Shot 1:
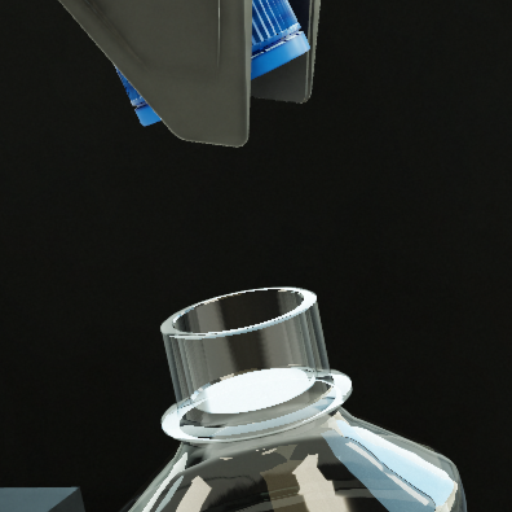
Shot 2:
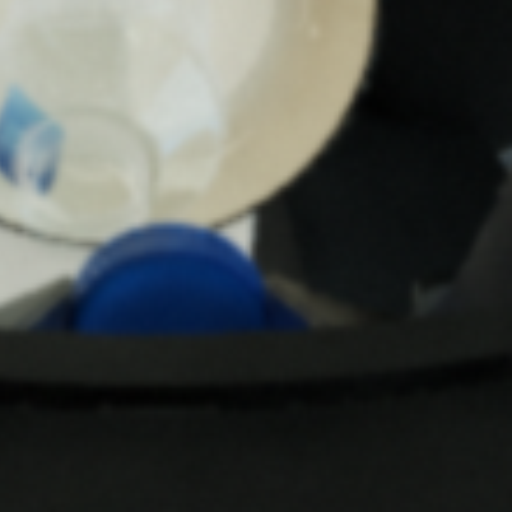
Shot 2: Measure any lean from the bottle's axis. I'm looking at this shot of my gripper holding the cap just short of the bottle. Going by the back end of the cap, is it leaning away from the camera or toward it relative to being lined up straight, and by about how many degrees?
Toward the camera, 15°
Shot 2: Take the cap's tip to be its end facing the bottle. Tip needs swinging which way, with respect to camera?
Toward the camera.
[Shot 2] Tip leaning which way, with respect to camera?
Away from the camera.
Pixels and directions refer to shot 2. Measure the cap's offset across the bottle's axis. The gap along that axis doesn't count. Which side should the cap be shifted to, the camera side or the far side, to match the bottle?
The far side, 2.3 mm.
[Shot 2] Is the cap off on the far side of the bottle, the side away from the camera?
No
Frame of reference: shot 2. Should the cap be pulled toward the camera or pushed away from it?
pushed
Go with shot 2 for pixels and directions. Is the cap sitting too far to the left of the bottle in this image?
No
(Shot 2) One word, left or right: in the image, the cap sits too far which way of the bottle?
right
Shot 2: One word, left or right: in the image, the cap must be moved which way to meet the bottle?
left
